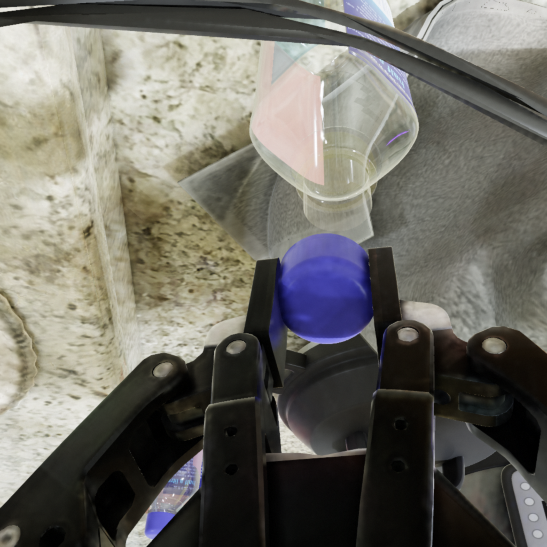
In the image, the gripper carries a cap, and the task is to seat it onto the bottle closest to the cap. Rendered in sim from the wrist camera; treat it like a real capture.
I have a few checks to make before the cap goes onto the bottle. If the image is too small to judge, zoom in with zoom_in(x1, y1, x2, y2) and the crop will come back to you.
zoom_in(180, 90, 450, 360)
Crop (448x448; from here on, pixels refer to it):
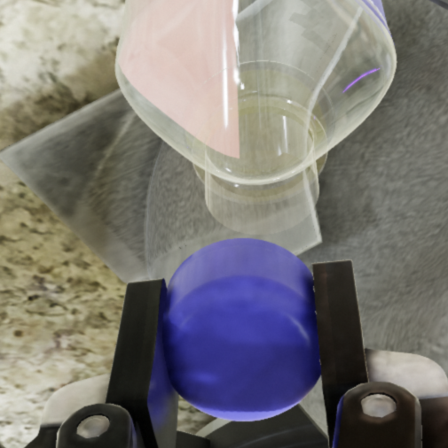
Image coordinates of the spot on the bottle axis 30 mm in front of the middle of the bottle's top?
[266, 295]
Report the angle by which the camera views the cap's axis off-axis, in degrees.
28
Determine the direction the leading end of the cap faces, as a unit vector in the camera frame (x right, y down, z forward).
[0.08, -0.47, 0.88]
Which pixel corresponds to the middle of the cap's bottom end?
[242, 308]
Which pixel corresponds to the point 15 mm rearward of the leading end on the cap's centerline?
[242, 347]
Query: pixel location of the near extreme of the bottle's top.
[260, 149]
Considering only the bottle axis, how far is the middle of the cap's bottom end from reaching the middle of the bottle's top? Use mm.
33.7 mm
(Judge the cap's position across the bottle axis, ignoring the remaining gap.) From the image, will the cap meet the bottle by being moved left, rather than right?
No
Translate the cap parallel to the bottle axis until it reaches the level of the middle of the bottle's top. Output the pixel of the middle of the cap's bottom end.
[239, 194]
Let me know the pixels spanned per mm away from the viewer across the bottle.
3.3
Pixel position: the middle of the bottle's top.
[261, 194]
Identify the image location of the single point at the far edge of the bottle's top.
[262, 235]
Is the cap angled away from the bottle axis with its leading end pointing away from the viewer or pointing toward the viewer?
away
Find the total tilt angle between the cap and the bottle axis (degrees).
21
